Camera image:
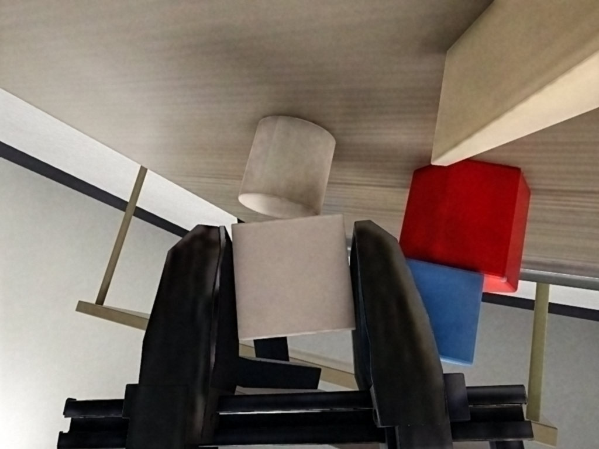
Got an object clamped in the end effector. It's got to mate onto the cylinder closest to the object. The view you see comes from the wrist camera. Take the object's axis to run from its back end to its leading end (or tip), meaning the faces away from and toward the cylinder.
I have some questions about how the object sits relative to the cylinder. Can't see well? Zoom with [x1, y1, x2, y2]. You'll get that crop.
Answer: [130, 100, 420, 390]
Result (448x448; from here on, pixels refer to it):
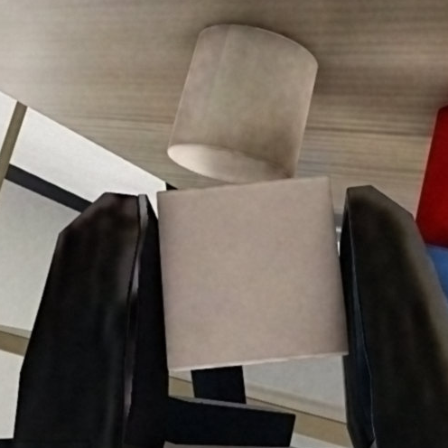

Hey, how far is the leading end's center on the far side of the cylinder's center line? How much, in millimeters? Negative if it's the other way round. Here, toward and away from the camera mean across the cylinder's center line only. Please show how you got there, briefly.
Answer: Leading end at (250, 217), cylinder at (229, 168)
Gap along the axis ≈ 13.2 mm
Pushed straight on, it lands at (265, 158)
Its miss has a component of 19.1 px closer to the camera
Scale that way ≈ 1.17 px/mm
Offset = 19.1 / 1.17 = 16.3 mm
Answer: -16.3

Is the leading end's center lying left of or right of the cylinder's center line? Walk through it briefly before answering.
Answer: Leading end at (250, 217), cylinder at (229, 168)
Gap along the axis ≈ 13.2 mm
Pushed straight on, it lands at (265, 158)
Its miss has a component of 31.8 px right
Scale that way ≈ 4.5 px/mm
Offset = 31.8 / 4.5 = 7.1 mm
Answer: right

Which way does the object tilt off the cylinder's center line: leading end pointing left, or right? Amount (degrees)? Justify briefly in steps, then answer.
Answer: Leading end at (250, 217)
20 mm back along its center line: (259, 315)
If it were straight, that would be at (227, 312)
The difference has a component of 31.6 px right
At about 4.98 px/mm, that's 31.6 / 4.98 = 6.3 mm
Its back end leans asin(6.3 / 20) = 18° that way, so its leading end points left
Answer: 18° left

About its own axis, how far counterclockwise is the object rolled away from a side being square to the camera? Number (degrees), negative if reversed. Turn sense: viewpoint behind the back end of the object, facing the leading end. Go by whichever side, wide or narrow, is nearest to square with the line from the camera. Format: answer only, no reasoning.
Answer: +1

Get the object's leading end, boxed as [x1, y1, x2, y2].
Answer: [155, 173, 330, 246]

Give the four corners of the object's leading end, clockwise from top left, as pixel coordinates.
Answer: (155, 191), (330, 173), (313, 235), (198, 246)

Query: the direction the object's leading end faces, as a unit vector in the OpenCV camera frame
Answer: [-0.09, -0.97, 0.22]

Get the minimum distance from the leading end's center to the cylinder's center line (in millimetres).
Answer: 17.8
